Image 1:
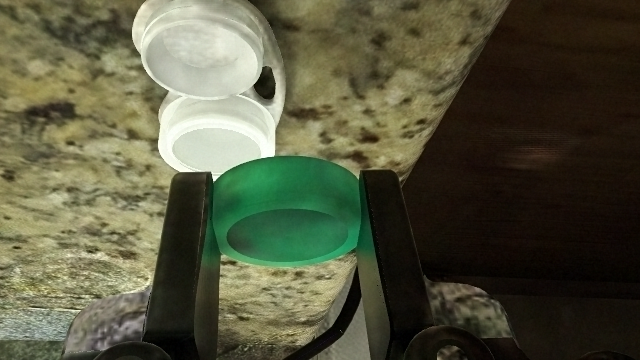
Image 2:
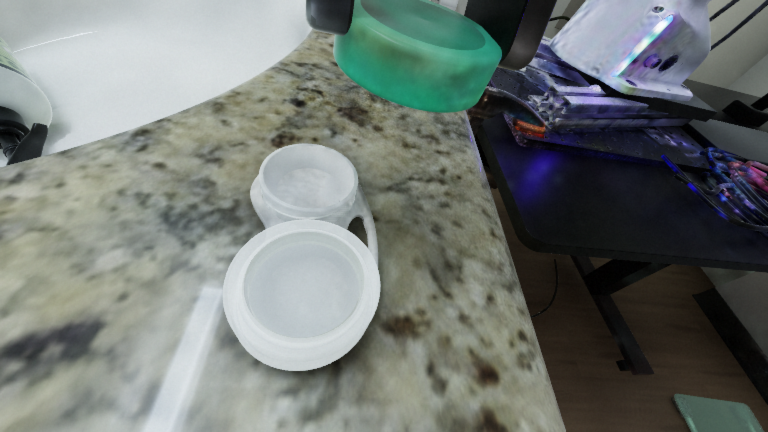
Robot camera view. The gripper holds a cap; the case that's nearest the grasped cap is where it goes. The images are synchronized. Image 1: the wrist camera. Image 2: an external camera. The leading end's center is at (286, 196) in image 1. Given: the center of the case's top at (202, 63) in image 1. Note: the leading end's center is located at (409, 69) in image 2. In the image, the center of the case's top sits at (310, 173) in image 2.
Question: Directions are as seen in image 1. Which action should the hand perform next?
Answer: Shift the cap 19 mm left. Then push it straight on.
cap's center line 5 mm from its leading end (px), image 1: (287, 218)
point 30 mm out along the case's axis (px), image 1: (192, 179)
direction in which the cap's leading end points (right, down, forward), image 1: [-0.05, -0.86, 0.51]
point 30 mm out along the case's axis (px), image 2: (314, 64)
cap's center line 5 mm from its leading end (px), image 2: (417, 43)
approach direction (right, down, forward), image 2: [-0.22, 0.61, 0.76]
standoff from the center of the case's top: 33 mm
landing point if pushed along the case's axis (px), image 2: (376, 183)
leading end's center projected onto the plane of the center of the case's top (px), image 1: (286, 69)
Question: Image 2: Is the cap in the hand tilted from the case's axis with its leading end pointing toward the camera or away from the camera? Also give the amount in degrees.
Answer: toward, 1°
